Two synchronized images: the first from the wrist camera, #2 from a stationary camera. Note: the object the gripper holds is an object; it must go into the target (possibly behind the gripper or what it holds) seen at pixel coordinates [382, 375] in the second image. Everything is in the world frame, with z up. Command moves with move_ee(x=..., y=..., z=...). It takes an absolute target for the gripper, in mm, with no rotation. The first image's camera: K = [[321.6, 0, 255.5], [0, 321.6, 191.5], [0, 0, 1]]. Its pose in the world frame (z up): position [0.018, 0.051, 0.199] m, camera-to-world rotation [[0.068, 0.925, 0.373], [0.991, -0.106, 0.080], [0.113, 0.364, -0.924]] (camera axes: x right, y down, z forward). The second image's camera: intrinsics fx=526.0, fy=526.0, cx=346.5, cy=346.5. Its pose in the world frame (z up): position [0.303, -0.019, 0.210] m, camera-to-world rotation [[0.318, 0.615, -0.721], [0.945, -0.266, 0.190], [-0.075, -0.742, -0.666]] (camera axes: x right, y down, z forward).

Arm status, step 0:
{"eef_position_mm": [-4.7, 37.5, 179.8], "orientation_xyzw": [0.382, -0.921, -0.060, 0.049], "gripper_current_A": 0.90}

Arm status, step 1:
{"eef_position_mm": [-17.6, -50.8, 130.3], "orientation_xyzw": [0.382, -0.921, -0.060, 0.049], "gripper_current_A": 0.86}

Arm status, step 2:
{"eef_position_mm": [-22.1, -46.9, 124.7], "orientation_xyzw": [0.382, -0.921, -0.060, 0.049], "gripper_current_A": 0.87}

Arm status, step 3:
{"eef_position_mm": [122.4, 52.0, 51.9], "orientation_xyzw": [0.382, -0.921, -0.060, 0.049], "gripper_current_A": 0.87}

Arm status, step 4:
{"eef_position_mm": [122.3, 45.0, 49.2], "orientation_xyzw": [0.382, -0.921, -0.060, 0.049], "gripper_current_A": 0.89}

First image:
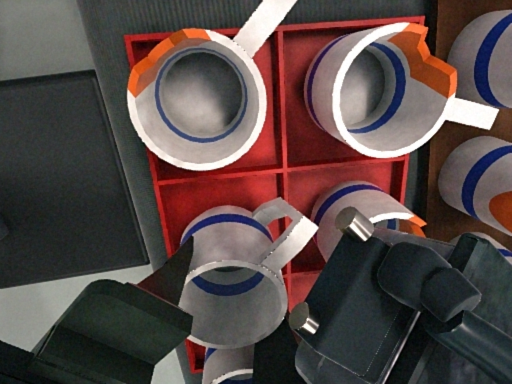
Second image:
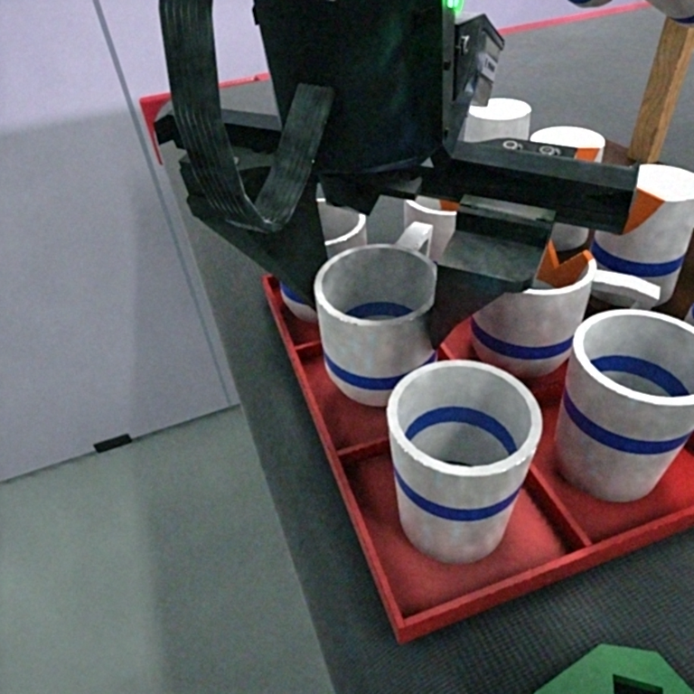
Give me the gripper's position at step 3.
[122.4, 52.0, 51.9]
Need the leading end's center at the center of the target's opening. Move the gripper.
move_ee(x=121.6, y=45.8, z=43.8)
